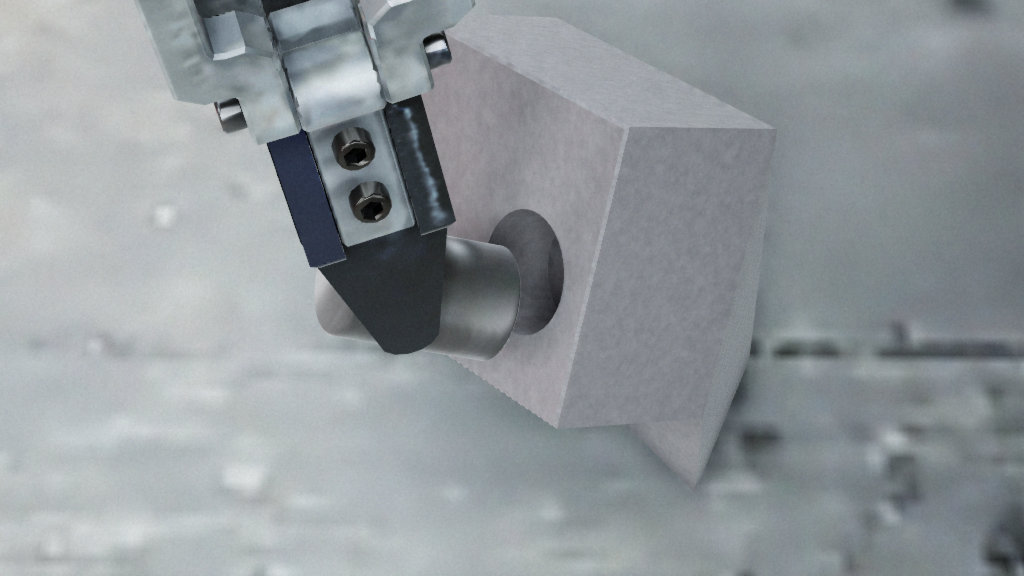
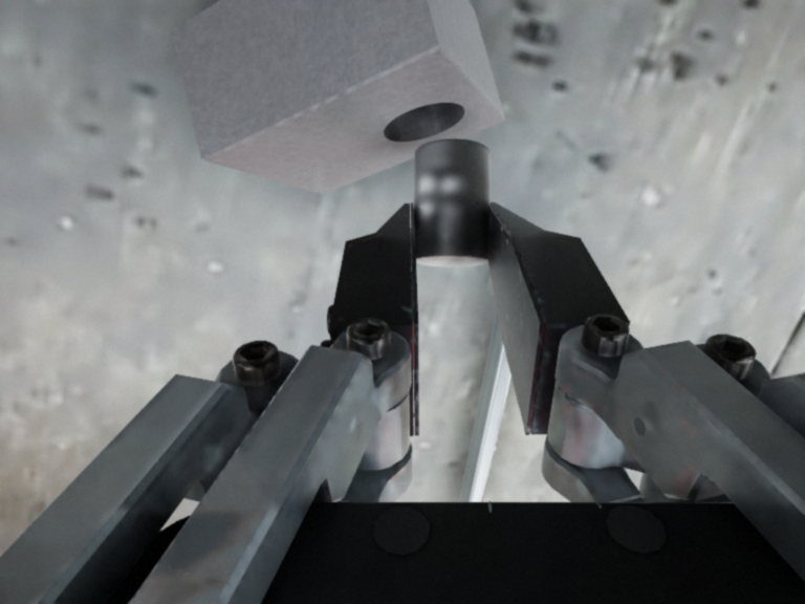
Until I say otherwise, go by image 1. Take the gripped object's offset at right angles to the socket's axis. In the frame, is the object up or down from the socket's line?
It's down from the line in the frame.

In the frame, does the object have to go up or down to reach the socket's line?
It has to go up in the frame.

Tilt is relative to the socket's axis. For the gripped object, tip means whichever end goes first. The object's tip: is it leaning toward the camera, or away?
toward

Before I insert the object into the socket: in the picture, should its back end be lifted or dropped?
Dropped

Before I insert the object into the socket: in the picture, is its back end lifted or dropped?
Lifted

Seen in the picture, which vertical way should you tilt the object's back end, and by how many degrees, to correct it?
Down, 10°

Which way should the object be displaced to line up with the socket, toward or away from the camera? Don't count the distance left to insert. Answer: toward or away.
away

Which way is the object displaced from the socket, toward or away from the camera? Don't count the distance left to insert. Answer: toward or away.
toward

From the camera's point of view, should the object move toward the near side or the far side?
Toward the far side.
